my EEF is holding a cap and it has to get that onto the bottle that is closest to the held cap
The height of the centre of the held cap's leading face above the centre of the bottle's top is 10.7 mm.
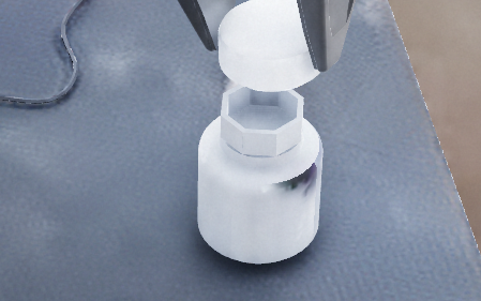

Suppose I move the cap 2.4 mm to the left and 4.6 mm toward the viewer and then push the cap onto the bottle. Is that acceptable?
Not yet. Swing the cap's top 3 degrees to the right and 3 degrees toward the viewer, pivoting on its bottom. Then make that move, and guide it straight on.
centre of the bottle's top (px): (262, 106)
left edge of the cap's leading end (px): (219, 62)
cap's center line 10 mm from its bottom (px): (272, 30)
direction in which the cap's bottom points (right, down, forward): [0.01, 0.78, 0.62]
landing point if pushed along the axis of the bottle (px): (272, 94)
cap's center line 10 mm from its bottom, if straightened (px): (273, 31)
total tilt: 4 degrees
